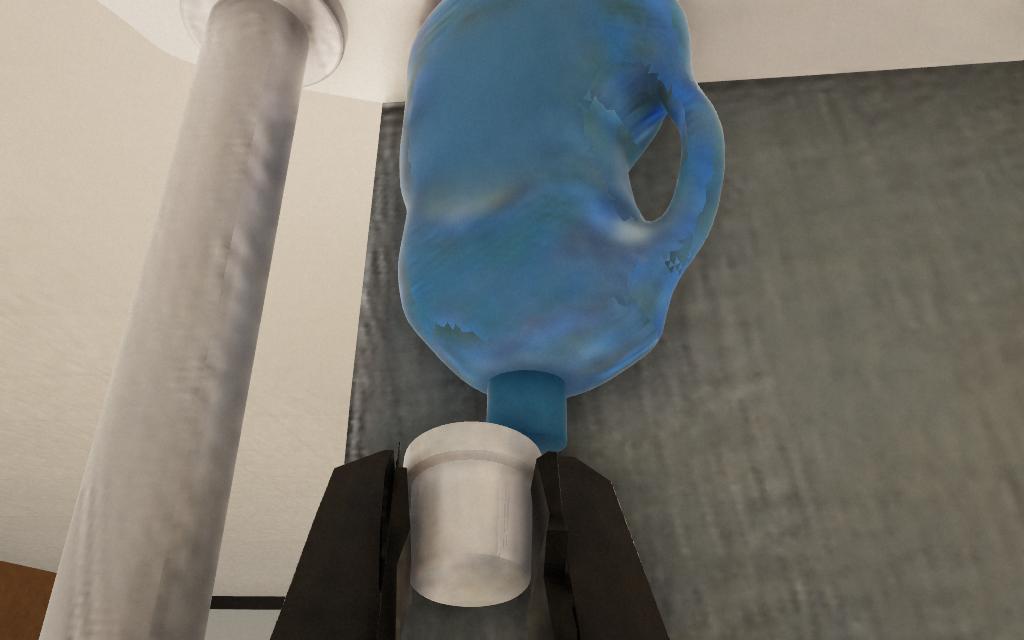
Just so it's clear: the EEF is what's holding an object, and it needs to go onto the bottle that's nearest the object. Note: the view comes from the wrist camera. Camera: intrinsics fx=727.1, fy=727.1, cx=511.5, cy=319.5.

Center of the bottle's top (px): (526, 445)
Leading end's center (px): (473, 460)
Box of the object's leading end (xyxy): [404, 419, 542, 495]
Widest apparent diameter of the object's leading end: 138 px
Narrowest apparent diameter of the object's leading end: 76 px
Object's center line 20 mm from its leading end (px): (470, 563)
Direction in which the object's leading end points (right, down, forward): [-0.01, -0.72, 0.69]
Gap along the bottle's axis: 4 mm
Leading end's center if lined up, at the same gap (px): (526, 464)
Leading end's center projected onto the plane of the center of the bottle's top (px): (474, 441)

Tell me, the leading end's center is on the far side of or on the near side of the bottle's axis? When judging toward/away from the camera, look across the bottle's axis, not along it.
Near side

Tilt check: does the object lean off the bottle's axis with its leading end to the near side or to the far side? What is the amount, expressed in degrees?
Far side, 16.6 degrees
